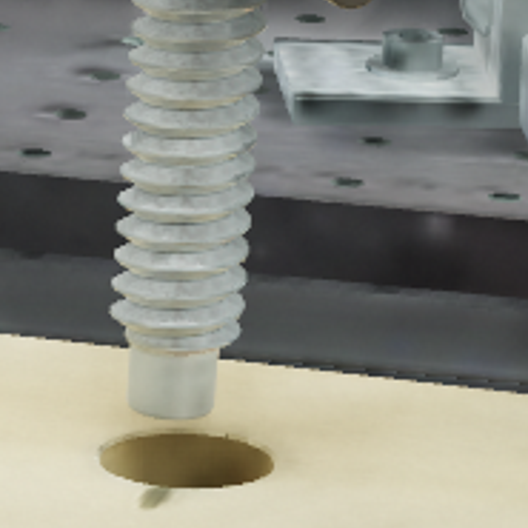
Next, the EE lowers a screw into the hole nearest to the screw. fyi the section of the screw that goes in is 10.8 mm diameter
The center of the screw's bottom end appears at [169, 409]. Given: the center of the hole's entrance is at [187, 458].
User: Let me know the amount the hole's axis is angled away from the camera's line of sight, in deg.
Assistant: 71 deg
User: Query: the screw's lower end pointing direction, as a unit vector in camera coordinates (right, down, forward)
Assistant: [-0.09, 0.95, 0.29]
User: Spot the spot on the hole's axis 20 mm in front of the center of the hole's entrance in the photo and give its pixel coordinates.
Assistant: [196, 226]
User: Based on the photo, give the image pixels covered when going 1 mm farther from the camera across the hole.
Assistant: 4.1
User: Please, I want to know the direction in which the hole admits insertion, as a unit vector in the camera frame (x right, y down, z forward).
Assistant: [-0.05, 0.95, 0.30]
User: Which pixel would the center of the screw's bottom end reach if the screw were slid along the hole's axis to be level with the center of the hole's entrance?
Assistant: [168, 437]
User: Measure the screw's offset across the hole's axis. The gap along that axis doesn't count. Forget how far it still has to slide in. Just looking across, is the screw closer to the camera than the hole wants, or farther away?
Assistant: farther away
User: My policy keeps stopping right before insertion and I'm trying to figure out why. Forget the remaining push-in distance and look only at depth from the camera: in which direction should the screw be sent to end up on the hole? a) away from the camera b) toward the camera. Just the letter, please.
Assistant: b
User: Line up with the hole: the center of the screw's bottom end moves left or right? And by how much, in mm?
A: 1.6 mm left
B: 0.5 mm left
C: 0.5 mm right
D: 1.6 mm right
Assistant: D
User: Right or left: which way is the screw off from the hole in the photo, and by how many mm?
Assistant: Left, 1.6 mm
